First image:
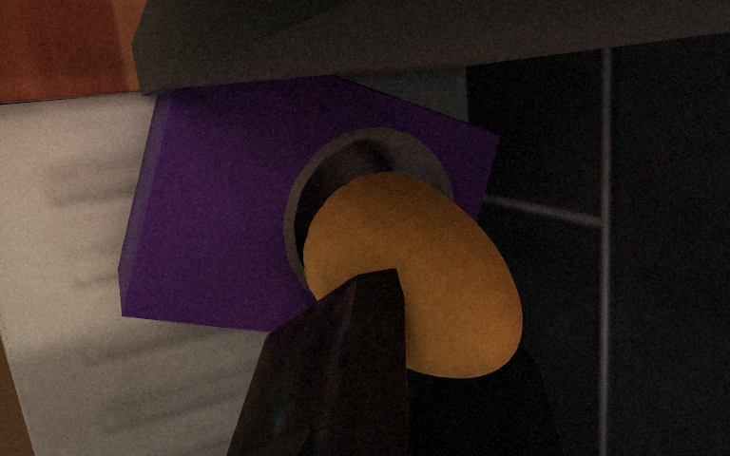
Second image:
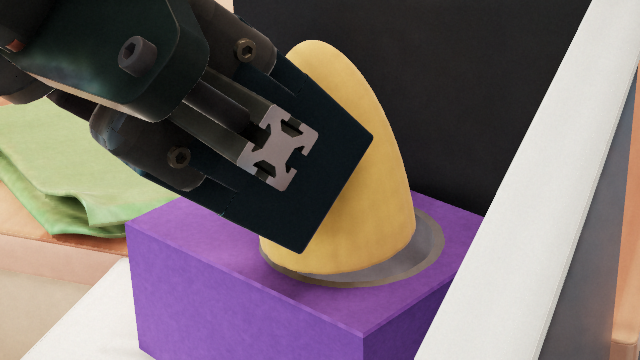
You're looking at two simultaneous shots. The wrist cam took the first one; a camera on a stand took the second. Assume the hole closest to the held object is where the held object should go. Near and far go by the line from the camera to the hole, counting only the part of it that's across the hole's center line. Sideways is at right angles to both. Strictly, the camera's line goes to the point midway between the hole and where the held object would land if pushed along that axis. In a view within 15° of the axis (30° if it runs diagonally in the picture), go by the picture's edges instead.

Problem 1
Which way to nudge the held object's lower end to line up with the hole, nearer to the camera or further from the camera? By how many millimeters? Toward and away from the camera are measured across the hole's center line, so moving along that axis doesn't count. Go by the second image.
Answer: Further, 3.9 mm
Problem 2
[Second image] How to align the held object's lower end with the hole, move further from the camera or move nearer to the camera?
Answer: Further
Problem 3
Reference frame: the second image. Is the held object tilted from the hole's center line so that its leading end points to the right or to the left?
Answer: Right
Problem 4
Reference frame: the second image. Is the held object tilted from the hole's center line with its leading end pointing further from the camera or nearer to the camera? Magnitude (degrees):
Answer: Further, 3 degrees
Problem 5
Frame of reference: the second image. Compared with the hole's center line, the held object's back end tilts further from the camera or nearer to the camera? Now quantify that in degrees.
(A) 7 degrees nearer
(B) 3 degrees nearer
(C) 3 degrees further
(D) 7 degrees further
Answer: B
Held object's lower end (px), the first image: [380, 250]
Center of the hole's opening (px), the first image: [375, 223]
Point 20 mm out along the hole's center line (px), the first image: [425, 243]
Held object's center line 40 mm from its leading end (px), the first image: [492, 339]
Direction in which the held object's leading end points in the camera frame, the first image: [-0.36, -0.27, 0.89]
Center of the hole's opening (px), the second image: [351, 238]
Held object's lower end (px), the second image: [337, 232]
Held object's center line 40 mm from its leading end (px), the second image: [313, 56]
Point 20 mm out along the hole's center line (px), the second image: [349, 153]
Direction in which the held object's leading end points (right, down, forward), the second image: [0.12, 0.87, 0.49]
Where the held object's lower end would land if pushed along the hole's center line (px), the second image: [338, 247]
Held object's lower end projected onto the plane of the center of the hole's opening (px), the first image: [371, 246]
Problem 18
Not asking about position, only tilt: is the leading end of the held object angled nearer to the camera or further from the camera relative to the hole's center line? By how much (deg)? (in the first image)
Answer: Further, 1 degree
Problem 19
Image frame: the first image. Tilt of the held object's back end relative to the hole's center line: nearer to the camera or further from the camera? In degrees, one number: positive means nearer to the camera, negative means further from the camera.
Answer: 1
